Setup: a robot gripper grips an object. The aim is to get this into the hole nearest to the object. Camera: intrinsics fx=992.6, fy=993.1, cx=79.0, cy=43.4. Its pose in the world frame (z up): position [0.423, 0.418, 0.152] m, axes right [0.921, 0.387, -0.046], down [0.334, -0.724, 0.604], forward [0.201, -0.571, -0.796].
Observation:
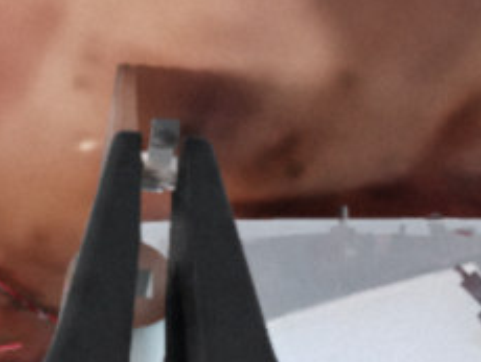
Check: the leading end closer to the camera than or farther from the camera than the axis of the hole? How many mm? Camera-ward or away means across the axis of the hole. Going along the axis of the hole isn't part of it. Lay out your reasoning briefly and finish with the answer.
Leading end at [151, 187], hole at [123, 280]
Gap along the axis ≈ 20.9 mm
Pushed straight in, it lands at [130, 282]
Its miss has a component of 0.6 px closer to the camera
Scale that way ≈ 5.13 px/mm
Offset = 0.6 / 5.13 = 0.1 mm
Final answer: 0.1 mm closer

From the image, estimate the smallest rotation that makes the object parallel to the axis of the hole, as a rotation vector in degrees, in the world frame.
[-23, -7, -4]

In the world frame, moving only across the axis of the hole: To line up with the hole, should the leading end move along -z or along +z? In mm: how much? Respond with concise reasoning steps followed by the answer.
Move right ≈ -1.0 mm, along [0.95, 0.28, 0.16]
Move farther from the camera ≈ 0.1 mm, along [0.16, 0.05, -0.99]
z: -1.0 × 0.16 + 0.1 × -0.99 = -0.3 mm
Final answer: 0.3 mm -z

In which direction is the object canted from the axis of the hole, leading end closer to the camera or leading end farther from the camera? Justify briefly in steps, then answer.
If it were straight, the object would be seen about 46° from end-on
It's seen about 22° from end-on
Its back end leans 46 - 22 = 24° closer to the camera, so its leading end points farther from the camera
Final answer: farther

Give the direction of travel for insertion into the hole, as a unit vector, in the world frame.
[0.28, -0.96, 0.00]

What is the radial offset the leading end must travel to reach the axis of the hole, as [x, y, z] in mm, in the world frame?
[-0.9, -0.3, -0.3]

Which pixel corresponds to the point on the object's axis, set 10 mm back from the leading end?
[158, 159]

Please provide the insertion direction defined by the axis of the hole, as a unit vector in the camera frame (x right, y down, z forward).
[-0.11, 0.79, 0.60]

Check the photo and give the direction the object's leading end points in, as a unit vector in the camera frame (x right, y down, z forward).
[-0.03, 0.49, 0.87]

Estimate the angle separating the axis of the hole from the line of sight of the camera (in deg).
40

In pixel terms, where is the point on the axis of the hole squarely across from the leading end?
[144, 184]

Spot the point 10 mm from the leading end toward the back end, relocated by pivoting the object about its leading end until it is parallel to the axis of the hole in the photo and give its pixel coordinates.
[163, 134]

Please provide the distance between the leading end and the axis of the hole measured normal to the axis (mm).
1.0
